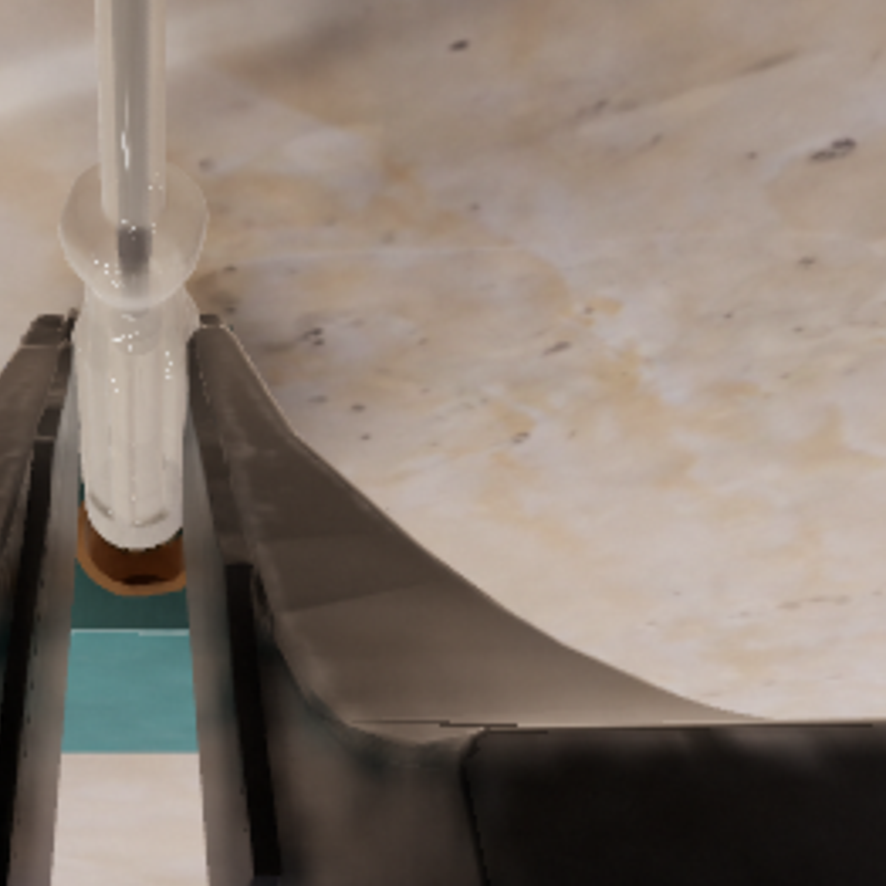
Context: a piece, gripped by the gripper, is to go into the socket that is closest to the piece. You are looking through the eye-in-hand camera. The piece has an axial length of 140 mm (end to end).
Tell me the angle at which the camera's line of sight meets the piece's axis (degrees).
22°
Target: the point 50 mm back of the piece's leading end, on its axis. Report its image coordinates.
(135,337)
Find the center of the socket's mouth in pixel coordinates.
(141,532)
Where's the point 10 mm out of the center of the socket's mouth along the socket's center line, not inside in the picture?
(140,498)
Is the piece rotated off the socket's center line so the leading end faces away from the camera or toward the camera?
Away
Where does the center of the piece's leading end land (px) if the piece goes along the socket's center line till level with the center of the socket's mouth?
(138,519)
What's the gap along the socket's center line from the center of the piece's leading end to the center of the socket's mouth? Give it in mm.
1 mm
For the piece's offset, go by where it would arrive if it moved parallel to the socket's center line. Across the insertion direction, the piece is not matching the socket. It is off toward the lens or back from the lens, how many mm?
Back from the lens, 2 mm.
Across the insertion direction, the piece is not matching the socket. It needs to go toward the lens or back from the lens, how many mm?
Toward the lens, 2 mm.
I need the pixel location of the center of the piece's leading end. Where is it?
(138,515)
